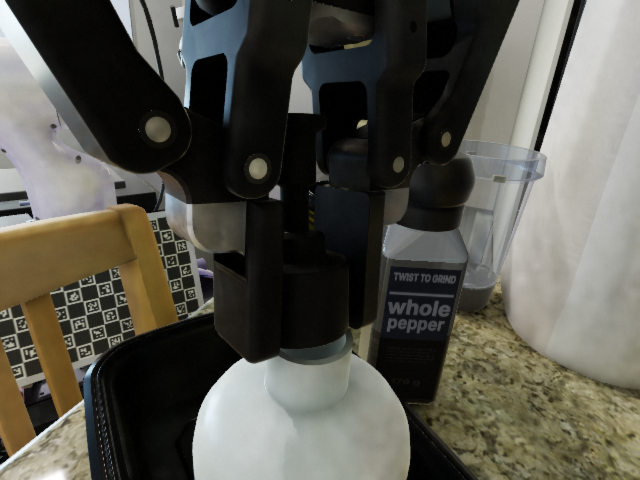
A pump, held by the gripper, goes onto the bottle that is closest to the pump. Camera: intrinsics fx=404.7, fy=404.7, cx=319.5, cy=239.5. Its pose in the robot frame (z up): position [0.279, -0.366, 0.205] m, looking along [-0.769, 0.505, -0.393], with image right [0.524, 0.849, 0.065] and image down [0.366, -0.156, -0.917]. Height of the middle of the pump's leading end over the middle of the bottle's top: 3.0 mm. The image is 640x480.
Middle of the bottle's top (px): (309, 335)
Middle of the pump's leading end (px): (297, 326)
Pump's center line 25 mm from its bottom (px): (296, 236)
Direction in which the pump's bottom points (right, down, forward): [0.00, 0.98, 0.21]
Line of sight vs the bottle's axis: 54°
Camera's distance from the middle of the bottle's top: 11.5 cm
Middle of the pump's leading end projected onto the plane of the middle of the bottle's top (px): (297, 335)

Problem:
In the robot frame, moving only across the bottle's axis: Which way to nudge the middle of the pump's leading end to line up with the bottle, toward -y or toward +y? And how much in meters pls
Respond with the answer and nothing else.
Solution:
0.0033 m +y

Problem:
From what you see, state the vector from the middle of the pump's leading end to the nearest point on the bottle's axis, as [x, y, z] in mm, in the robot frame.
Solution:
[1.5, 3.3, 0.0]

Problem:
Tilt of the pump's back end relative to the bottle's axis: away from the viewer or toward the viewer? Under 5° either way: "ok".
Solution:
Away

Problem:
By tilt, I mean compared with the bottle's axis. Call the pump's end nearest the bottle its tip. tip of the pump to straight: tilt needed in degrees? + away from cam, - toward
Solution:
+11°

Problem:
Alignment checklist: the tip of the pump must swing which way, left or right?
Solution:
left

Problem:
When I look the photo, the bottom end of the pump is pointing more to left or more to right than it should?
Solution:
right

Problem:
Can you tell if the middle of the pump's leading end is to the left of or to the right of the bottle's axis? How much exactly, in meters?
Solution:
0.0036 m left

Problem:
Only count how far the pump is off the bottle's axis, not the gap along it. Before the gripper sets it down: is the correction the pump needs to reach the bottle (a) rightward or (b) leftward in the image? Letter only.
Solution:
a

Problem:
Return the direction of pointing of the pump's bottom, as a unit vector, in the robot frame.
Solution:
[0.20, -0.04, -0.98]

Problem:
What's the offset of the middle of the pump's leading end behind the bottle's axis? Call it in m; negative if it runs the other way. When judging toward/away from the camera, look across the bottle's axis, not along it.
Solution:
-0.0004

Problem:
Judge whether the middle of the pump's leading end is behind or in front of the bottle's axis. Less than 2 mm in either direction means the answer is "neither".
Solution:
neither
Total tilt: 12°
